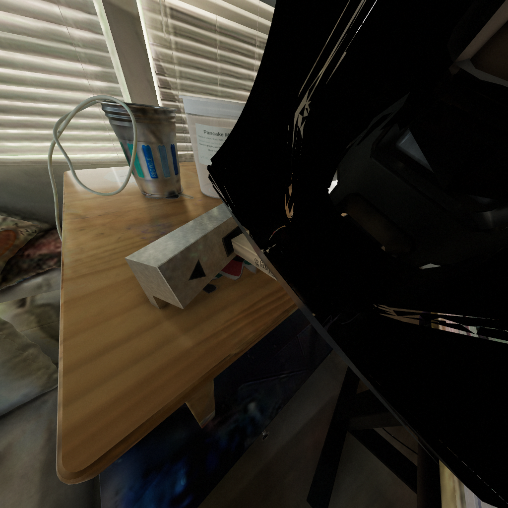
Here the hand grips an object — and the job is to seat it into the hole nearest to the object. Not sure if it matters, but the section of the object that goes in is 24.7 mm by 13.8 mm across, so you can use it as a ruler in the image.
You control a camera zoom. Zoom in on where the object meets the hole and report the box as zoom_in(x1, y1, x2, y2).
zoom_in(200, 180, 300, 280)
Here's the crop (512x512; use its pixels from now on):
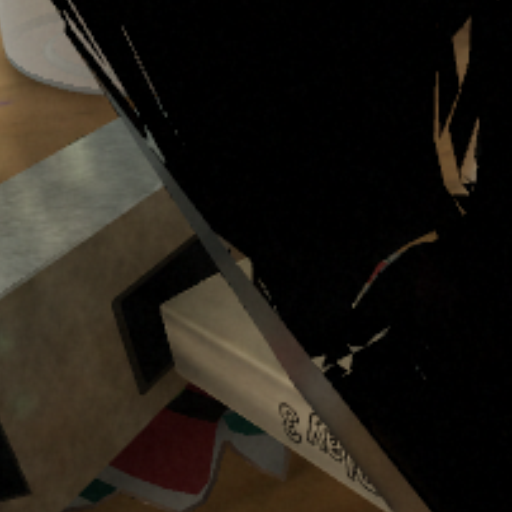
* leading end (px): (225,306)
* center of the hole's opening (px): (178,305)
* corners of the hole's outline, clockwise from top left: (119,302), (209,229), (227,307), (145,385)
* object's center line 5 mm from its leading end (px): (244,316)
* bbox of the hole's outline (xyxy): [119, 229, 227, 385]
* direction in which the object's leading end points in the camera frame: [-0.65, -0.39, 0.65]
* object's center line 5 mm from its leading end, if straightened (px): (250,308)
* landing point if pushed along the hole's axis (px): (180,301)
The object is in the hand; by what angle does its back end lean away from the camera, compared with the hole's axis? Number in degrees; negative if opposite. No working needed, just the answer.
-15
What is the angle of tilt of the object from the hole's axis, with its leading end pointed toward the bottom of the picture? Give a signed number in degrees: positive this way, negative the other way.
-15
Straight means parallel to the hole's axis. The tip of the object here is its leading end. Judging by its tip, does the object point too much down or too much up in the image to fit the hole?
up
